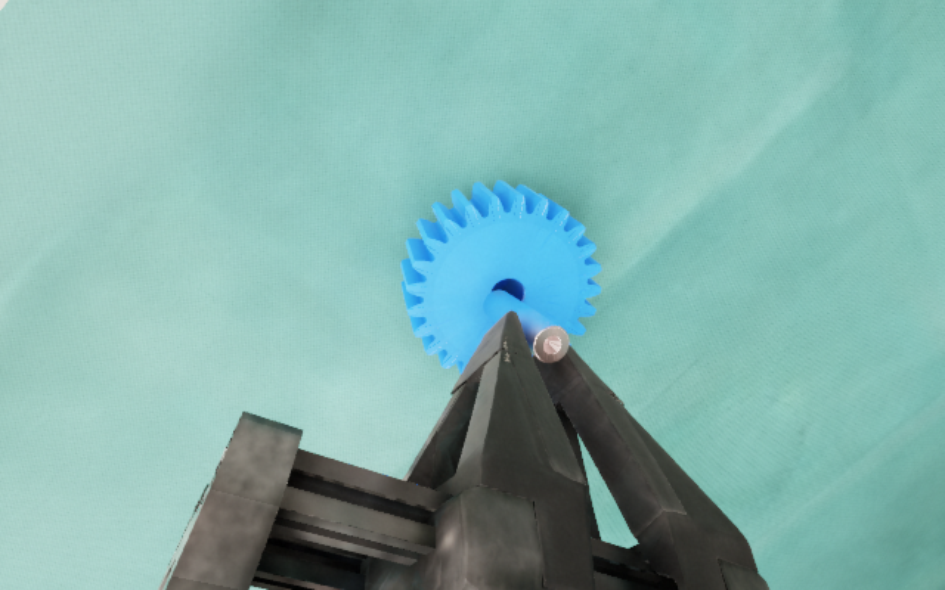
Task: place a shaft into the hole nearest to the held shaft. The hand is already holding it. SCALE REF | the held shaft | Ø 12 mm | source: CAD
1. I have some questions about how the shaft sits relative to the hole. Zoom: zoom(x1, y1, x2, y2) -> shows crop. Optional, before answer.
zoom(410, 270, 560, 420)
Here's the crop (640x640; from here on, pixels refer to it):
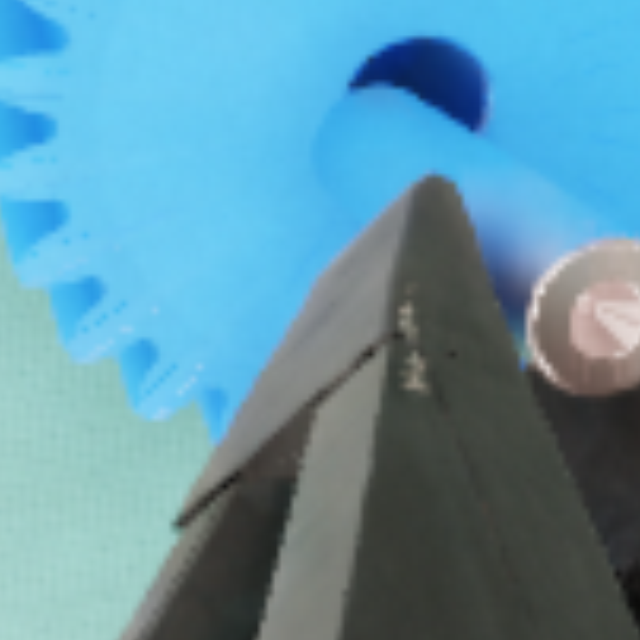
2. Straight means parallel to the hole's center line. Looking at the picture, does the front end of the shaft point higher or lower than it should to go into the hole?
lower
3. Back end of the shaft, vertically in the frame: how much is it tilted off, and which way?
9°, up
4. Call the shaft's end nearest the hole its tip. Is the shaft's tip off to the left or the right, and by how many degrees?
The left, 5°
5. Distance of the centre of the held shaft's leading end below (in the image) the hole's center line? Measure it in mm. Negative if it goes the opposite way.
0.9
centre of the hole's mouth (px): (418, 108)
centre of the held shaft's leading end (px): (373, 147)
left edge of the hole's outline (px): (347, 114)
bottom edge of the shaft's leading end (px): (375, 210)
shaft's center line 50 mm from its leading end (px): (608, 319)
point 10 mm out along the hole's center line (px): (447, 150)
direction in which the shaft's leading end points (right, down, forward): [-0.28, -0.23, 0.93]
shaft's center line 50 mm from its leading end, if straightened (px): (549, 424)
